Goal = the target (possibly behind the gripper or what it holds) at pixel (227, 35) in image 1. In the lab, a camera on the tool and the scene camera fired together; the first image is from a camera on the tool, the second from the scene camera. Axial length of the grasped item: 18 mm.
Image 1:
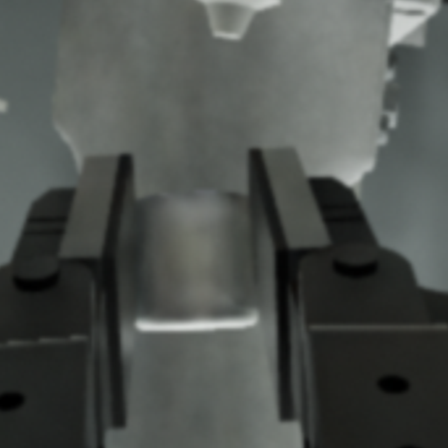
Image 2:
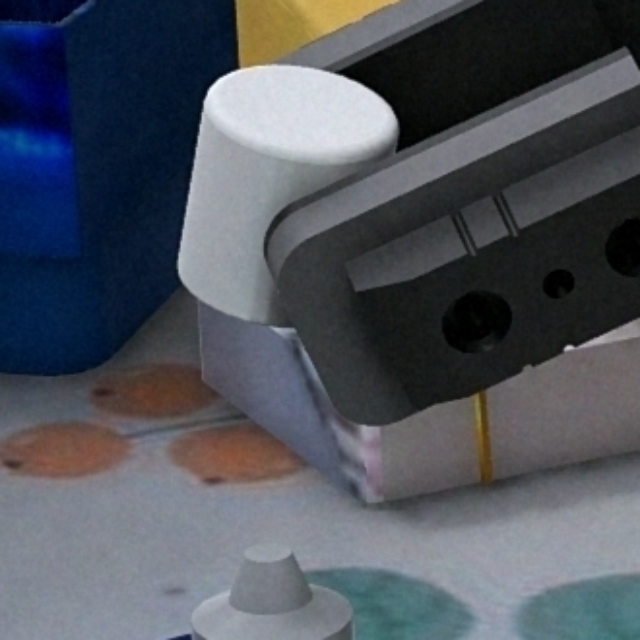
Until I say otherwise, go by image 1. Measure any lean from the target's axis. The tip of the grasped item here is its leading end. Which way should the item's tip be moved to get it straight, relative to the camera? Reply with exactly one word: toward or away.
toward
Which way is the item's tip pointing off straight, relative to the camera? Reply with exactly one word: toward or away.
away
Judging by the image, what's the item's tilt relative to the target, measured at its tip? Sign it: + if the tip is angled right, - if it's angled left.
-10.1°
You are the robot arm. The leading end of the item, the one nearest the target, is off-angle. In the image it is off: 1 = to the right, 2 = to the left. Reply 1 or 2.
2
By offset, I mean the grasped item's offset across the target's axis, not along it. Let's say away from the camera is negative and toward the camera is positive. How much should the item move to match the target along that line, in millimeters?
-2.4 mm
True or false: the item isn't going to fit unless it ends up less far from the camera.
False
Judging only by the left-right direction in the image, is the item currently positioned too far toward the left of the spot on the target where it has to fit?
Yes
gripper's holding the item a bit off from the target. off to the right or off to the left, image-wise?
to the left
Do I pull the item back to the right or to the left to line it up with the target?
right
